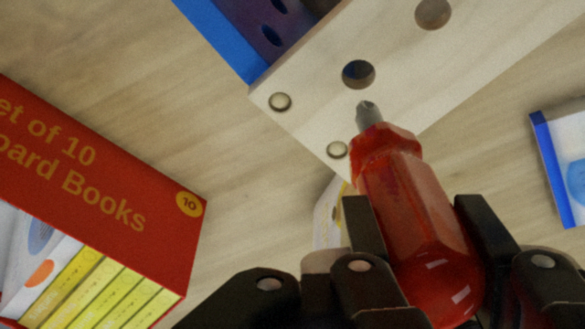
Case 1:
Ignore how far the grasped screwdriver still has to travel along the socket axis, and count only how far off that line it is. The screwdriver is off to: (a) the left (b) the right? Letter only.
b
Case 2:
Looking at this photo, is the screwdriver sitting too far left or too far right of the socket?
It's sitting too far right.
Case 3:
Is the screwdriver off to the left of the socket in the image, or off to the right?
It's off to the right.
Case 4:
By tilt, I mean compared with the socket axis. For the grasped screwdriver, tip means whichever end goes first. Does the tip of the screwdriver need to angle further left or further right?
Further right
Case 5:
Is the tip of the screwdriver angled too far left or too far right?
Too far left
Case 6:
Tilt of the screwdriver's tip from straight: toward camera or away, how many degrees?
Away, 12°
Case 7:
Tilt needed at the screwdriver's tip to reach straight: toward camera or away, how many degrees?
Toward, 12°
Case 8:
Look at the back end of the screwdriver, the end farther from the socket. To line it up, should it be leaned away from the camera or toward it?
Away
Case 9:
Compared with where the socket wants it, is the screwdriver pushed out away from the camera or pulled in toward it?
Pushed out
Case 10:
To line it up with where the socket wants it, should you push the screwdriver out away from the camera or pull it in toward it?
Pull in
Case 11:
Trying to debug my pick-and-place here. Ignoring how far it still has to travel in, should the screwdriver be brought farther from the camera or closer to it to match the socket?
Closer
